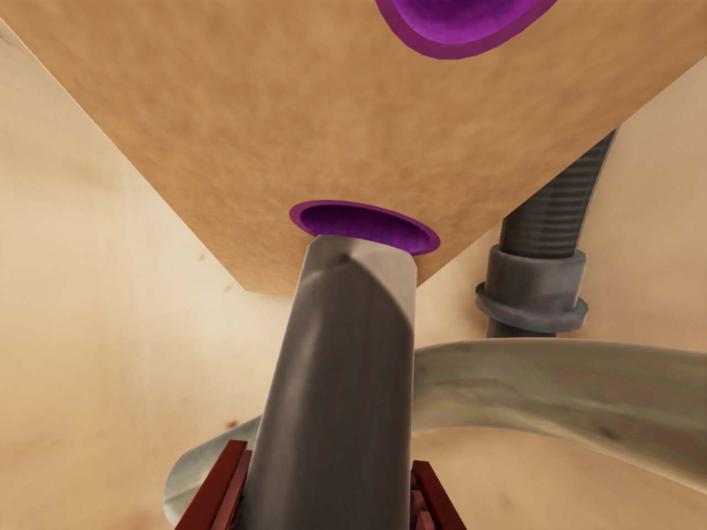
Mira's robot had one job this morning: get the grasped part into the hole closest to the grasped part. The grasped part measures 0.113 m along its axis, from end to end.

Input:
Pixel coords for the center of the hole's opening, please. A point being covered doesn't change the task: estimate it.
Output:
(366, 232)
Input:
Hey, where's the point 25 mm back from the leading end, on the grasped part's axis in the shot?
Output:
(351, 337)
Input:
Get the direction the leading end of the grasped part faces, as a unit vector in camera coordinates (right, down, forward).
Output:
[0.15, -0.93, 0.32]
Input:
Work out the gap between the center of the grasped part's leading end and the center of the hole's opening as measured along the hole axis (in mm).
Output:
2.7
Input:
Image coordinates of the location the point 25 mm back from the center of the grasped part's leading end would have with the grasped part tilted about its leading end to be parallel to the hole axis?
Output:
(353, 336)
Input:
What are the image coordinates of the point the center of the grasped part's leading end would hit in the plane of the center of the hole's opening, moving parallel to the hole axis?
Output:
(366, 238)
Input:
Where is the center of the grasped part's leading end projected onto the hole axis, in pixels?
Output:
(365, 240)
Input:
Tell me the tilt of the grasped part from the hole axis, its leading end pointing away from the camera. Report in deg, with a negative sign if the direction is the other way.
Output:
-7
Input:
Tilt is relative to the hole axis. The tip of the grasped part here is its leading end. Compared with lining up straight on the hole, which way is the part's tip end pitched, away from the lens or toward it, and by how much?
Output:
Toward the lens, 7°
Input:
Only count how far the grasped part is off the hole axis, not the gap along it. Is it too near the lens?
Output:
No
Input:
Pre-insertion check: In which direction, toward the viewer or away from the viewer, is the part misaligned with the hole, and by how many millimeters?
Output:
Away from the viewer, 3.0 mm
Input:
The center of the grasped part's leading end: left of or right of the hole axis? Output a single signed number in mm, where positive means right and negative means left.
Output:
0.3
